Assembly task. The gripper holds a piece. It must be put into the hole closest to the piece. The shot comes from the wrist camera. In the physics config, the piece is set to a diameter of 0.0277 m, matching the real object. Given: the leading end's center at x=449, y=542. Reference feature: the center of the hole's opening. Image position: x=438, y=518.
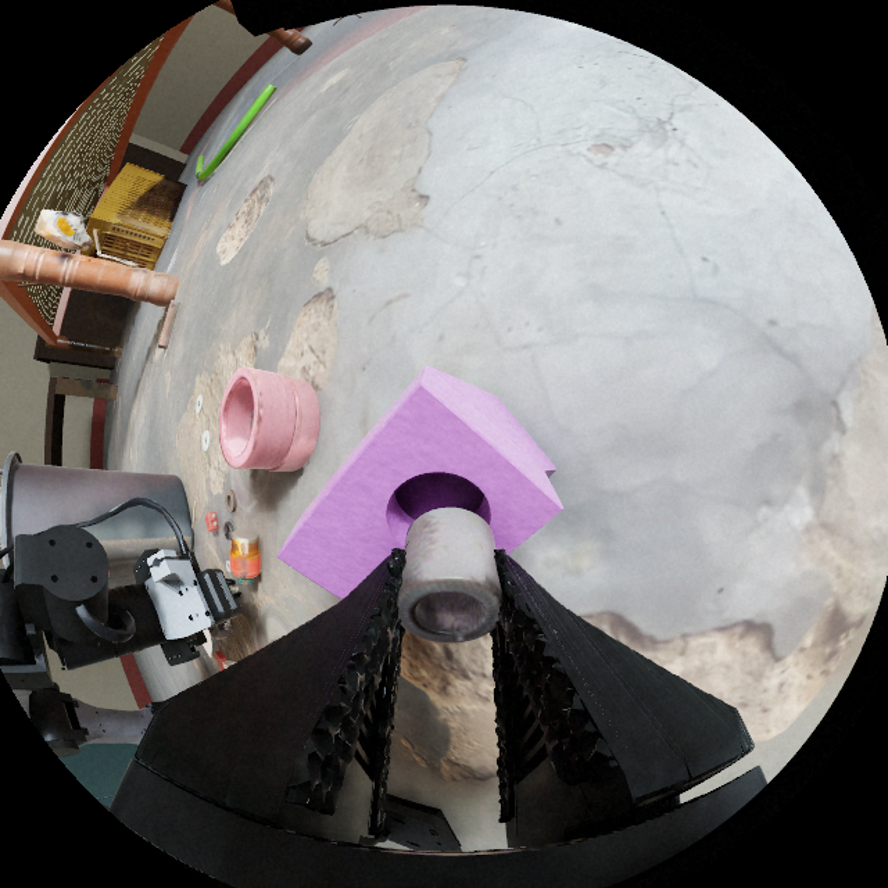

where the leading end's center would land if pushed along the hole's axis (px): x=449, y=540
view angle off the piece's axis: 40°
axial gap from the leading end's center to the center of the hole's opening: 1.1 mm
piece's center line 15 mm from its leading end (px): x=449, y=575

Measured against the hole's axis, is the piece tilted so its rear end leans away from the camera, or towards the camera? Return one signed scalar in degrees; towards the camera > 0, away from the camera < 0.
-1

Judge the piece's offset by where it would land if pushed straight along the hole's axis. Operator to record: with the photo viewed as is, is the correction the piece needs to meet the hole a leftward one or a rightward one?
Leftward
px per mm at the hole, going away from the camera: 2.7
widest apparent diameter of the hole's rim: 105 px
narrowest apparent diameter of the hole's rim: 85 px

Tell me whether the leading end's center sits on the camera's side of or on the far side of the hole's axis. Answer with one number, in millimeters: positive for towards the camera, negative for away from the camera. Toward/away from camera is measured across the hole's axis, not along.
-8.4

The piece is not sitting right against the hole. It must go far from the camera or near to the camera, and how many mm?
Near to the camera, by 8.4 mm.
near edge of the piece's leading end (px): x=450, y=505
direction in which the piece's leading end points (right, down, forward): [0.01, -0.40, 0.92]
